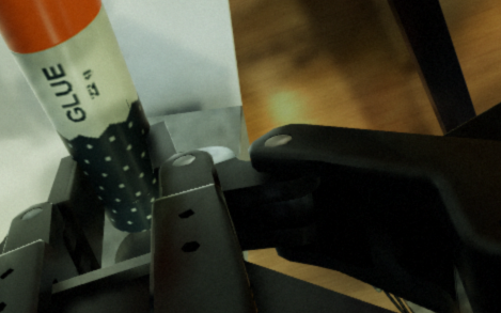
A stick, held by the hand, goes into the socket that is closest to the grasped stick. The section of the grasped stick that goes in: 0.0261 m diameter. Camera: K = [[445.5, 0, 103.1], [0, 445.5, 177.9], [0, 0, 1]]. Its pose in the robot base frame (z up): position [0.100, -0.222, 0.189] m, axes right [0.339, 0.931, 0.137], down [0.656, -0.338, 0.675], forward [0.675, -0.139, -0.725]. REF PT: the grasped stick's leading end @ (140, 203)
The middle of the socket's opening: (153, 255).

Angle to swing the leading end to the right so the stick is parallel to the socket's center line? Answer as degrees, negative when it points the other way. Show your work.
Leading end at (140, 203)
50 mm back along its center line: (85, 94)
If it were straight, that would be at (87, 94)
The difference has a component of 1.8 px to the left
At about 3.56 px/mm, that's 1.8 / 3.56 = 0.5 mm
Its back end leans asin(0.5 / 50) = 1° that way, so its leading end points to the right
So: -1
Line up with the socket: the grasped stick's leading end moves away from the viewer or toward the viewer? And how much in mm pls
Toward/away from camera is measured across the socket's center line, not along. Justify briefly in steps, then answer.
Leading end at (140, 203), socket at (153, 255)
Gap along the axis ≈ 24.5 mm
Pushed straight in, it lands at (158, 241)
Its miss has a component of 9.6 px away from the viewer
Scale that way ≈ 2.09 px/mm
Offset = 9.6 / 2.09 = 4.6 mm
So: toward, 4.6 mm
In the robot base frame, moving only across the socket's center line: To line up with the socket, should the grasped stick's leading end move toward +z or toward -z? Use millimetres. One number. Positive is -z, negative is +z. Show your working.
Move to the right ≈ -4.3 mm, along [-0.01, 0.99, -0.15]
Move away from the viewer ≈ -4.6 mm, along [0.00, -0.15, -0.99]
z: -4.3 × -0.15 + -4.6 × -0.99 = 5.2 mm
So: -5.2
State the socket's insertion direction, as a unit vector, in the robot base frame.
[1.00, 0.01, 0.00]
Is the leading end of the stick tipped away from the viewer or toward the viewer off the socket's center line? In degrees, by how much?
toward, 1 degree
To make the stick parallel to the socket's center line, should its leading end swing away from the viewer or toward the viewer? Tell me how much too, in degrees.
away, 1 degree
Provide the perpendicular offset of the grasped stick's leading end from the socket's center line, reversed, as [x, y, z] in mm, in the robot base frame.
[0.0, -3.5, 5.2]
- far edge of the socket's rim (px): (139, 226)
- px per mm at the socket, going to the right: 2.6
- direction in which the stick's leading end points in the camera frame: [0.36, 0.65, 0.66]
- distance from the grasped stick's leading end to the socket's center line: 6.3 mm
